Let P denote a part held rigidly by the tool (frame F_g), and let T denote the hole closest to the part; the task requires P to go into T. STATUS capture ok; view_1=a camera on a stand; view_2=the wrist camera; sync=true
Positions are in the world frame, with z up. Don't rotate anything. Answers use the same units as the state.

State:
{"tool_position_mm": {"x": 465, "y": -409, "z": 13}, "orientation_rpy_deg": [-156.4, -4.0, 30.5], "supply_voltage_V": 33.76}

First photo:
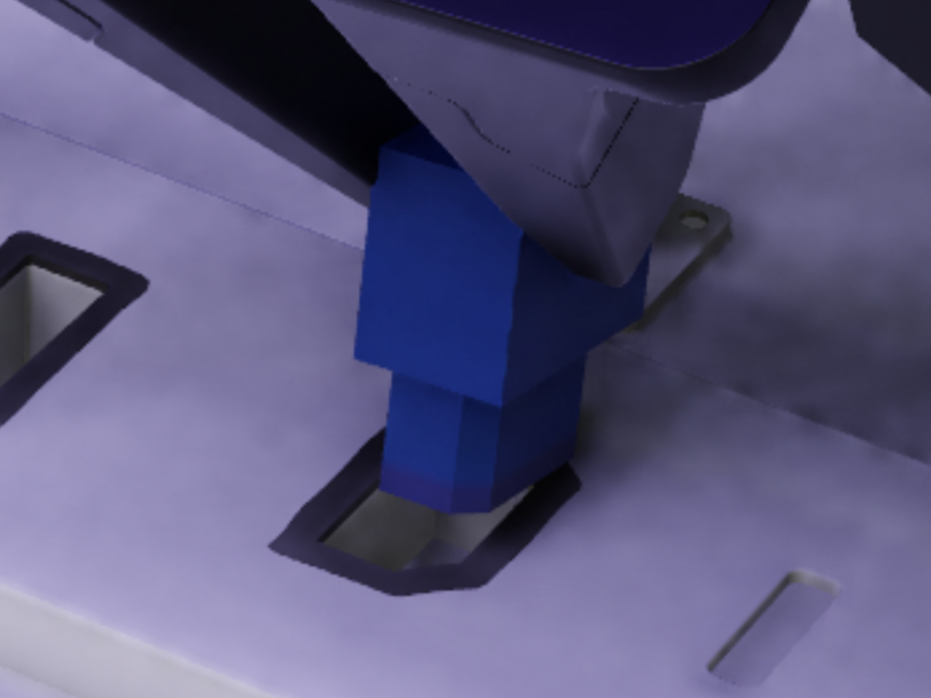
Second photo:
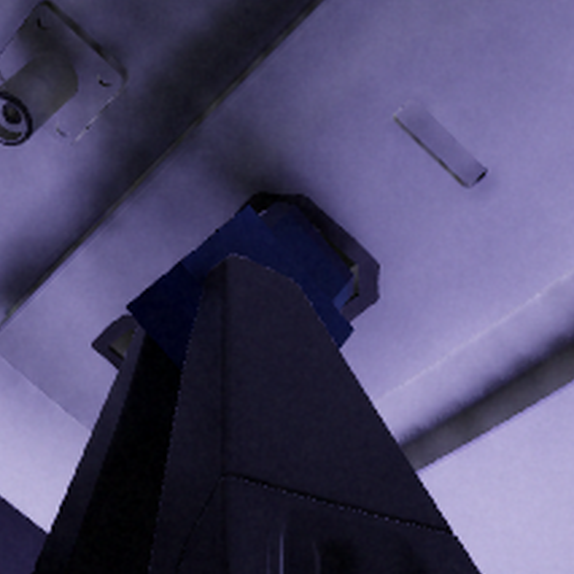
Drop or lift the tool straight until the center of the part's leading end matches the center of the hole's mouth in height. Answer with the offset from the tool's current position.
{"x": 0, "y": 0, "z": -3}
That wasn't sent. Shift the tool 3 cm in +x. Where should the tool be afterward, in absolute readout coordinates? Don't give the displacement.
{"x": 495, "y": -409, "z": 13}
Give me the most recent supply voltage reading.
33.76 V
